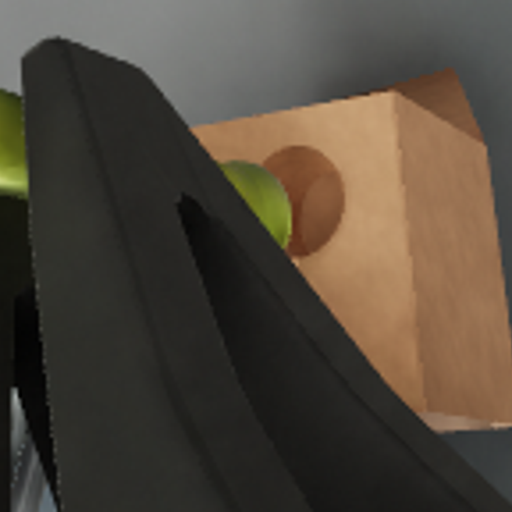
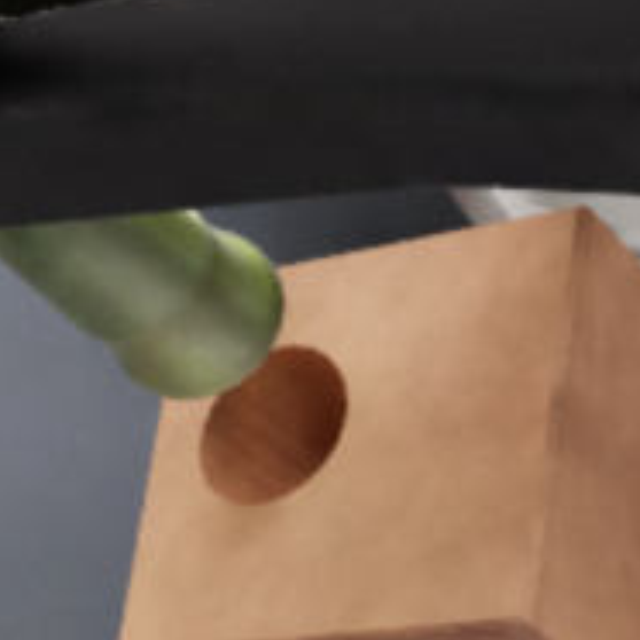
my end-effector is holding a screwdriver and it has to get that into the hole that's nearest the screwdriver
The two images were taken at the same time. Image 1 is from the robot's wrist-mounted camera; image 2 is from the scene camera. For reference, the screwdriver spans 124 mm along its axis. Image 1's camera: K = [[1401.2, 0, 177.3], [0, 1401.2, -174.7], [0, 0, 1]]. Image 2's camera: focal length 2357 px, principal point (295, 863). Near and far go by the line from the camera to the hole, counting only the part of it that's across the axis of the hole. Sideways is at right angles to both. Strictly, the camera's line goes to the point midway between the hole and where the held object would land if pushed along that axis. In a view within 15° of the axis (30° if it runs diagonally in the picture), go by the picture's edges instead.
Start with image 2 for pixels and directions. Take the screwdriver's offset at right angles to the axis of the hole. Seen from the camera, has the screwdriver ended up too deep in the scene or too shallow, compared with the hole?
Too shallow
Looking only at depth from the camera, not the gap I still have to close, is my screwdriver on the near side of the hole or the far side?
It's on the near side.
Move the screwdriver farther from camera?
Yes
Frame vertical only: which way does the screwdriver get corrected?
Toward the bottom
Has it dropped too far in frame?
No
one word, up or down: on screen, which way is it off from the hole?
up
